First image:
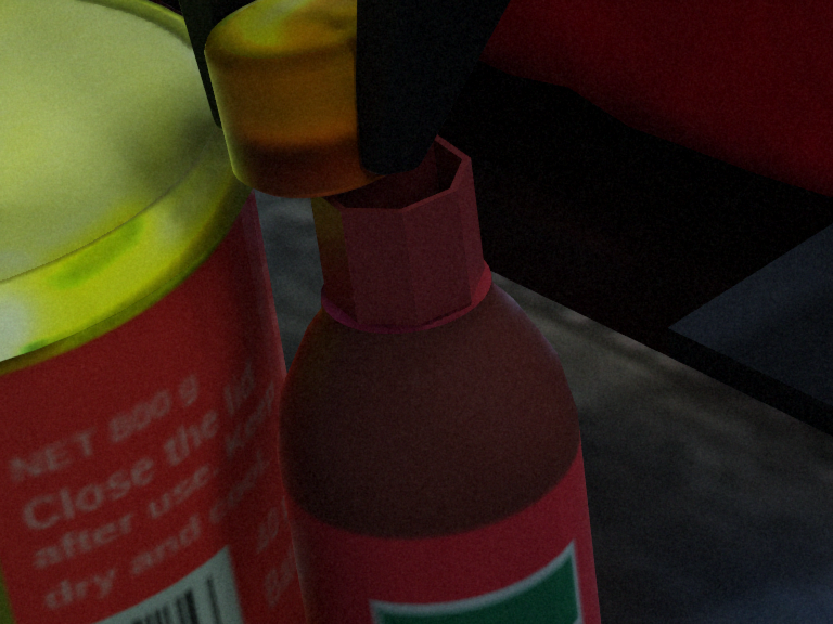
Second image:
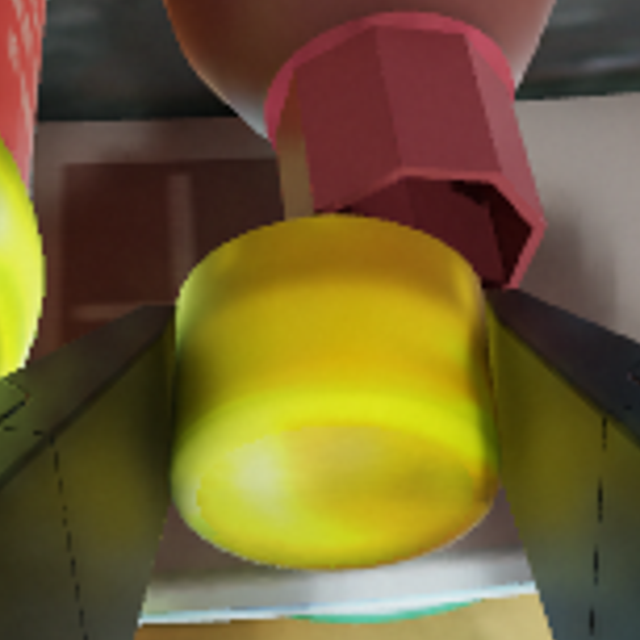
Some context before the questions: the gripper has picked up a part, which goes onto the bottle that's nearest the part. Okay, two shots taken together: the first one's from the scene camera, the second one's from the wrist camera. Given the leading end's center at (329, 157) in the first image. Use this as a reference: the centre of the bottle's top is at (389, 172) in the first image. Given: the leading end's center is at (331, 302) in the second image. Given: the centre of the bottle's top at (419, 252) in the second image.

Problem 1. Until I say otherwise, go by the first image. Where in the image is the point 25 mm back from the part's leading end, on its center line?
(300, 29)
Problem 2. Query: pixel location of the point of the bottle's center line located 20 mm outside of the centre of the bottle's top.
(375, 72)
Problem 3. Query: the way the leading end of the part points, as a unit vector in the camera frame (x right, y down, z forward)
[0.19, 0.86, 0.48]
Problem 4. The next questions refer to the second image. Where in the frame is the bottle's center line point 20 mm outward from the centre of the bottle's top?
(448, 395)
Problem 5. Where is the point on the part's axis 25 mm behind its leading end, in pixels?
(335, 489)
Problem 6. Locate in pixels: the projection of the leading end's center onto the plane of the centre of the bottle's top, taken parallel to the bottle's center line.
(329, 288)
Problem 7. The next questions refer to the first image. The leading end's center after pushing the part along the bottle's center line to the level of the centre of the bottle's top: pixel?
(330, 167)
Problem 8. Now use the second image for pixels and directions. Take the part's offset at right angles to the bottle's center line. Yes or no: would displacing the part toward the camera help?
Yes
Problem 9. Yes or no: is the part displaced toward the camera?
No
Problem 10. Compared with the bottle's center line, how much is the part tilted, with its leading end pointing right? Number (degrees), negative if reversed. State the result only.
5
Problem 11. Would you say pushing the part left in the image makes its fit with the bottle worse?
Yes
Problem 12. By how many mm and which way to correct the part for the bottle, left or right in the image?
10.7 mm right
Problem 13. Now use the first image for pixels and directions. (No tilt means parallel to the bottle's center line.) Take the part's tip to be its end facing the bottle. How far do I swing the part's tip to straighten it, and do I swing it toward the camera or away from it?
4°, away from the camera
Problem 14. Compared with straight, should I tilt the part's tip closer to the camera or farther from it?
Farther from the camera.
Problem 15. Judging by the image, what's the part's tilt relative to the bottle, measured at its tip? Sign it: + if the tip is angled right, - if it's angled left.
4°
